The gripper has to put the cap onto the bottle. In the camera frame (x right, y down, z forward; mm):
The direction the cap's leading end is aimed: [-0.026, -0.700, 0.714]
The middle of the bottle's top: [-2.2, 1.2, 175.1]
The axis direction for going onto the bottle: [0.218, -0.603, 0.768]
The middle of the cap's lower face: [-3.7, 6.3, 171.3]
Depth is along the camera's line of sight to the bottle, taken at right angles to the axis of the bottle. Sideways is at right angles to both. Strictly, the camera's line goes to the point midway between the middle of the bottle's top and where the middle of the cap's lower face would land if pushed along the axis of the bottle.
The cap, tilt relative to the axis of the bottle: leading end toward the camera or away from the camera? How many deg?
2° toward
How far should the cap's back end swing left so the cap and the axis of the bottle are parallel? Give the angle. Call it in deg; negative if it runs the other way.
15
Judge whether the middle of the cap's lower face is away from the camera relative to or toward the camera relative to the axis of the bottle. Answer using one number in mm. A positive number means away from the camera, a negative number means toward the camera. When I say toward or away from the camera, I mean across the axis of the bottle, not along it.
1.6
